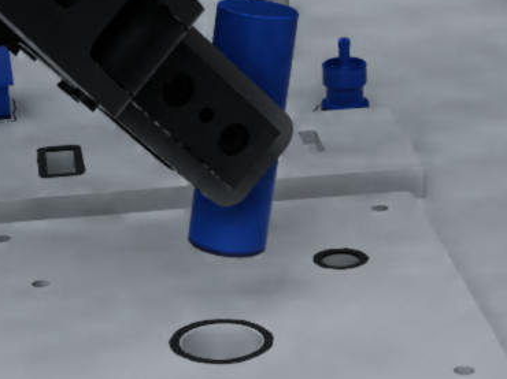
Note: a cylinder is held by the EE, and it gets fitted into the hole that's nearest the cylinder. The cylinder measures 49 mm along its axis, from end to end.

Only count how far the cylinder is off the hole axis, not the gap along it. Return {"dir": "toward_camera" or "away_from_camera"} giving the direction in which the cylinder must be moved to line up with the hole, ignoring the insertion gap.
{"dir": "toward_camera"}
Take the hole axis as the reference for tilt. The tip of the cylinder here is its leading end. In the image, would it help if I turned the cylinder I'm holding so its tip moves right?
Yes
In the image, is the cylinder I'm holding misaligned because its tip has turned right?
No
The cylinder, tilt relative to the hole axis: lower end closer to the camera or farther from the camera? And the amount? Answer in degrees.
closer, 4°
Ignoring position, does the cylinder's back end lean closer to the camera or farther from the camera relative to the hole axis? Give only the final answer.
farther
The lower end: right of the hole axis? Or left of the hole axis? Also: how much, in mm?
right, 2 mm
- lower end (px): (226, 245)
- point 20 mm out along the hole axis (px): (217, 251)
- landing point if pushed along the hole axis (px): (230, 338)
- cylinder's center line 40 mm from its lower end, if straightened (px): (218, 55)
